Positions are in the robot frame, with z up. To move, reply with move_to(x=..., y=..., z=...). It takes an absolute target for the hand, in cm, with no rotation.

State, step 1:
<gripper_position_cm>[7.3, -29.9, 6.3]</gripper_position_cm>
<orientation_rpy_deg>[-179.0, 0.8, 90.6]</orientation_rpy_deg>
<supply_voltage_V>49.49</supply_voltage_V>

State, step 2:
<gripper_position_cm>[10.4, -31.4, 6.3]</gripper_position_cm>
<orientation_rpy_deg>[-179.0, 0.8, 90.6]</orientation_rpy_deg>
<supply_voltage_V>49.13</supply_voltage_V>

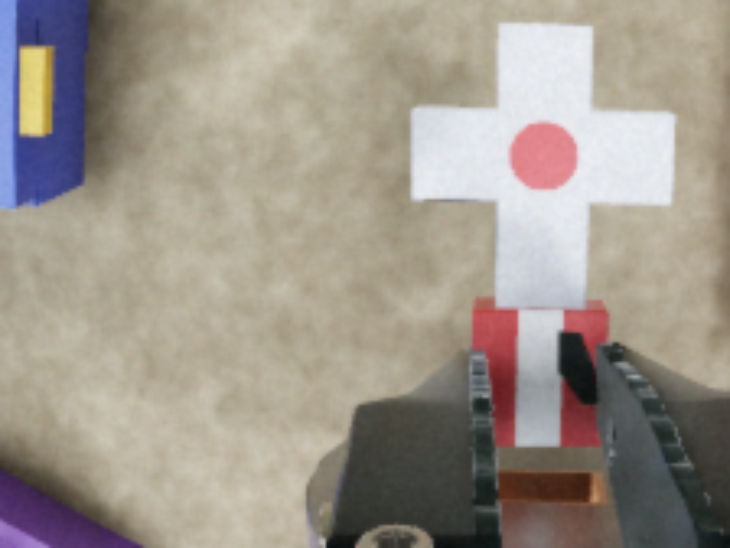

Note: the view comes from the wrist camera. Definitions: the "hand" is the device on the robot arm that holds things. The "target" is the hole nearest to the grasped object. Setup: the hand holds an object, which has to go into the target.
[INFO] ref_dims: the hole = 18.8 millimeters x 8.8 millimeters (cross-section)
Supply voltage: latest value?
49.13 V
